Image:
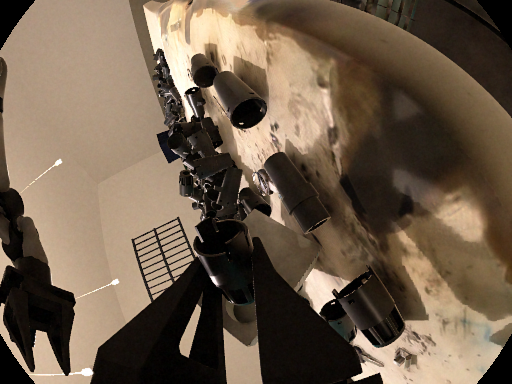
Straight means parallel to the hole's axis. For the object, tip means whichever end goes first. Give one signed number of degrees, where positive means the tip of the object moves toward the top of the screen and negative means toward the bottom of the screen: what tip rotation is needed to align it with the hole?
21

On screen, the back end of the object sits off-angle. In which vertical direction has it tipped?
Up

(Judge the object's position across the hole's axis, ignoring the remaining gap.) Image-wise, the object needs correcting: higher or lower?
Lower

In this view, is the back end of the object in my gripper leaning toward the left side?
Yes

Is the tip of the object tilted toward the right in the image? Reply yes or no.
yes

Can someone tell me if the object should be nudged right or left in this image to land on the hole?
It should be nudged left.
